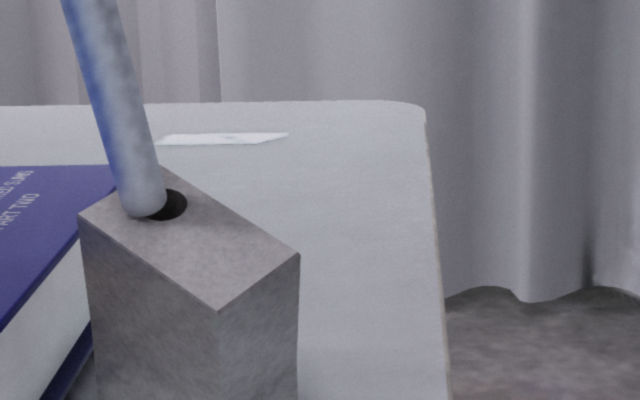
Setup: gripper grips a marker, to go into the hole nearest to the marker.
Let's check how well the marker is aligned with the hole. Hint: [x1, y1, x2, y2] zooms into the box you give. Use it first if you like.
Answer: [40, 60, 250, 270]
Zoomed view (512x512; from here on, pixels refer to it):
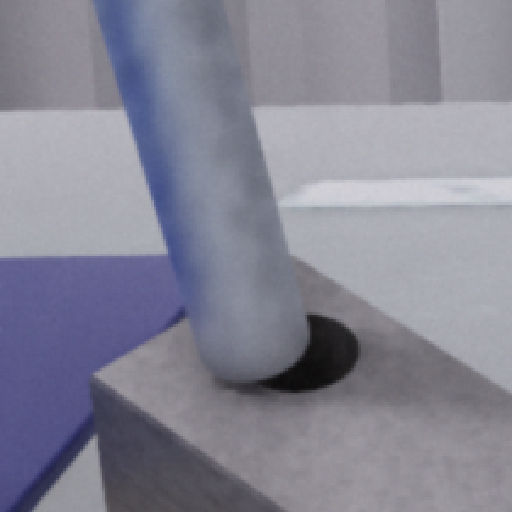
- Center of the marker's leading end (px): [256, 348]
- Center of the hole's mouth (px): [298, 352]
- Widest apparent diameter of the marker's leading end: 113 px
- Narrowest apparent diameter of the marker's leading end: 71 px
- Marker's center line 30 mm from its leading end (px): [181, 84]
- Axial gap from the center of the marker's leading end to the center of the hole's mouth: 1.2 mm
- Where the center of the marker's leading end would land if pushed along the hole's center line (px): [257, 358]
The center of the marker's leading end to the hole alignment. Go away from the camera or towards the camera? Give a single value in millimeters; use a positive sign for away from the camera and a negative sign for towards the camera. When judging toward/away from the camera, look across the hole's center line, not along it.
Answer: 0.5
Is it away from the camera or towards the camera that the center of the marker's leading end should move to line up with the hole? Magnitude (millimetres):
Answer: Away, 0.5 mm
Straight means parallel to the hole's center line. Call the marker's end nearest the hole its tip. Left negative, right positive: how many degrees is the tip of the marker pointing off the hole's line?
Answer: 8°
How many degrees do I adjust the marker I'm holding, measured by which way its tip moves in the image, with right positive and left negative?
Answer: -8°
